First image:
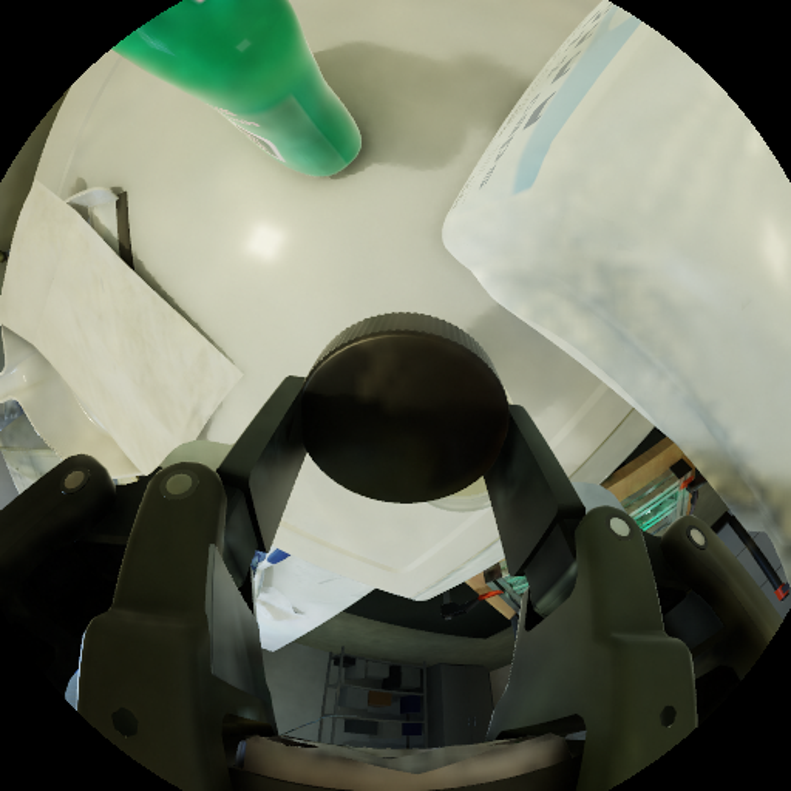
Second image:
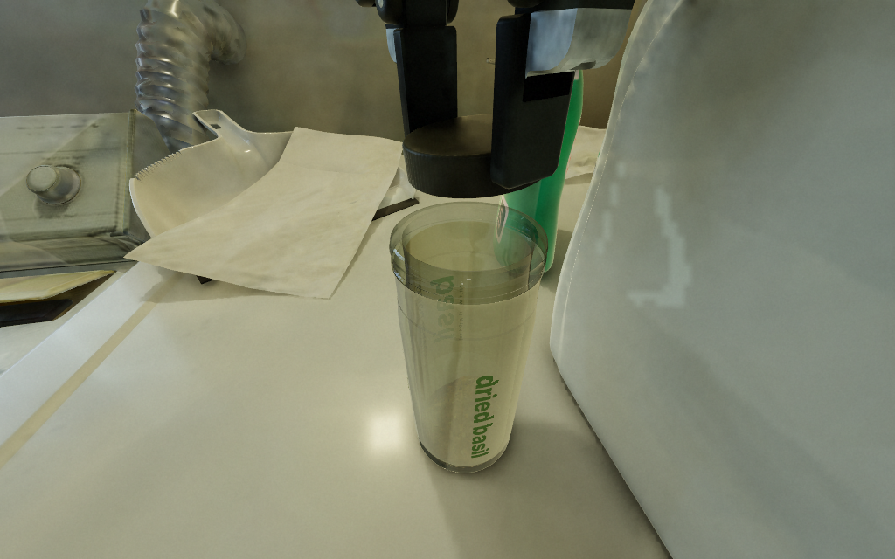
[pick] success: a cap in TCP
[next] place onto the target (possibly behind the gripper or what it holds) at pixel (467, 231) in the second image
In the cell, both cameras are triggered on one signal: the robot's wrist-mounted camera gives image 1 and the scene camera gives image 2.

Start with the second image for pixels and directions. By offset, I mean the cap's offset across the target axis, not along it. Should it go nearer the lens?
Yes
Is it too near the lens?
No
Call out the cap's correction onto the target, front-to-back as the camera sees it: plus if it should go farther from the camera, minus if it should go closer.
-36.0 mm
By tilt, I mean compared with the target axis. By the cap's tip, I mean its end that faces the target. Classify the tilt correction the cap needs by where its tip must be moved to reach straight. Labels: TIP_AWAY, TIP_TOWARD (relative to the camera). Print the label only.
TIP_TOWARD
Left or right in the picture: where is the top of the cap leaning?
Left
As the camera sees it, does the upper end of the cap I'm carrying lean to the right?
No
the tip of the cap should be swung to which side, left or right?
left
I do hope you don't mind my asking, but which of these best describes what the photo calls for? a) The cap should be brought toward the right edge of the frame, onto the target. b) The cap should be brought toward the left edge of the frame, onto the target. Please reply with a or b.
b
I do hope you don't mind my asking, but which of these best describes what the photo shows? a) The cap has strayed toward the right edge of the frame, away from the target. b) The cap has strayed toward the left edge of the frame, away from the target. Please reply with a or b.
a
